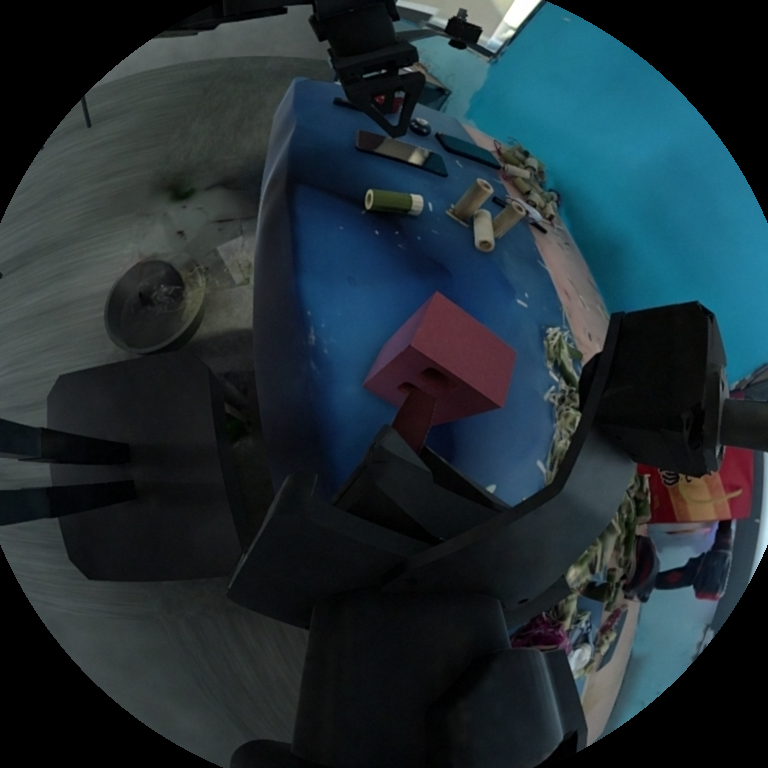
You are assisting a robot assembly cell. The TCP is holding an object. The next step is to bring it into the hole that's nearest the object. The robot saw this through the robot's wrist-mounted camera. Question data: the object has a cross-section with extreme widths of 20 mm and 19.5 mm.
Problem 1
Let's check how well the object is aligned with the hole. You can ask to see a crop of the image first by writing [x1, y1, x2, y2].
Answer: [380, 320, 500, 440]
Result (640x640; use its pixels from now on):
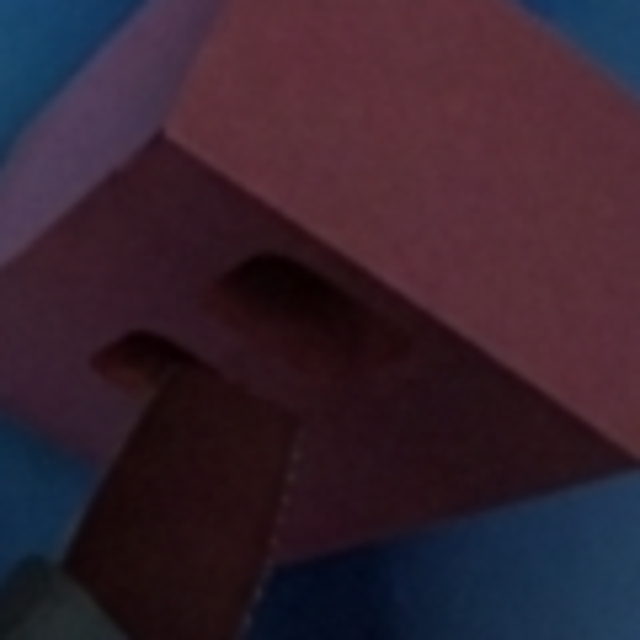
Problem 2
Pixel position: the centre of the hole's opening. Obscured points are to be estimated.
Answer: (302, 321)
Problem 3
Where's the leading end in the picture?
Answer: (224, 411)
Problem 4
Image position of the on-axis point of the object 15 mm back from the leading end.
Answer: (174, 531)
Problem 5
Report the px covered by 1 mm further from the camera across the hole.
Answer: 4.1
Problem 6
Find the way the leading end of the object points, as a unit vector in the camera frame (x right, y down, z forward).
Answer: [0.40, -0.83, 0.38]
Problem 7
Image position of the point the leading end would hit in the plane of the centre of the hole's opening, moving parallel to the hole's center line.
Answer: (271, 301)
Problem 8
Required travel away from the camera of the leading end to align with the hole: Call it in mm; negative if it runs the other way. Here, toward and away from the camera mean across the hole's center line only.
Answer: 1.6
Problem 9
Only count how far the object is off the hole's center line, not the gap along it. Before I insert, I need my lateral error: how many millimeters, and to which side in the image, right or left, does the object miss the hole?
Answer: 4.2 mm, left
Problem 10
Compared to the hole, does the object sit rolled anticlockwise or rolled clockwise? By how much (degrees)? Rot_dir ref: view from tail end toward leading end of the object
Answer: 14 degrees anticlockwise
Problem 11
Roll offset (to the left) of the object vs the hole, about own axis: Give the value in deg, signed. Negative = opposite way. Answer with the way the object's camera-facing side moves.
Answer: 14
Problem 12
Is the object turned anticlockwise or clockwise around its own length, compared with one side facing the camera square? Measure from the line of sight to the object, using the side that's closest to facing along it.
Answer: clockwise
